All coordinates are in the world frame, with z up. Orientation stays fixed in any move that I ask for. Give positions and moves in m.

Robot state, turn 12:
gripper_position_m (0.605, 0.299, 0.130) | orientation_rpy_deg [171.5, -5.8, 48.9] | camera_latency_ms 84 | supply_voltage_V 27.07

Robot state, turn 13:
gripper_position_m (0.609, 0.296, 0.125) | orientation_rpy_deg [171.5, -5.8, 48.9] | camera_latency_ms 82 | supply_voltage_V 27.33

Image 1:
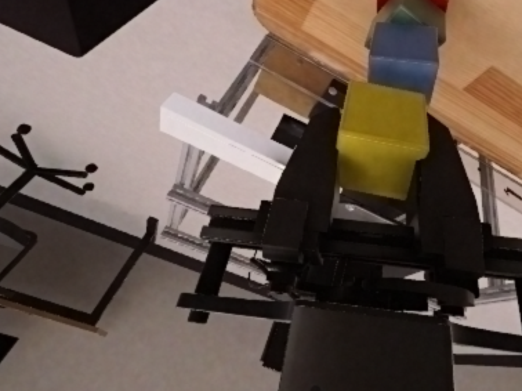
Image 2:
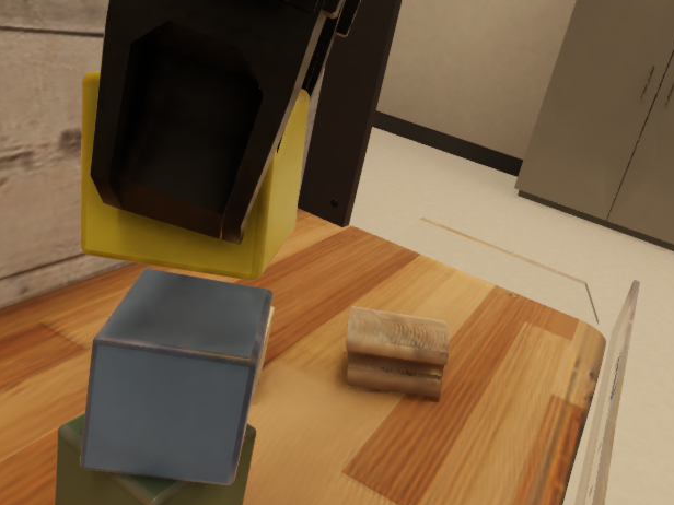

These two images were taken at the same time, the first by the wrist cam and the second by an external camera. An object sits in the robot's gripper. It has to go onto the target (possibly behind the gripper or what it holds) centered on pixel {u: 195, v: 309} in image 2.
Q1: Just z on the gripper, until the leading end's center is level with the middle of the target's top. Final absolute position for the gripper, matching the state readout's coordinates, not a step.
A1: (0.609, 0.296, 0.107)
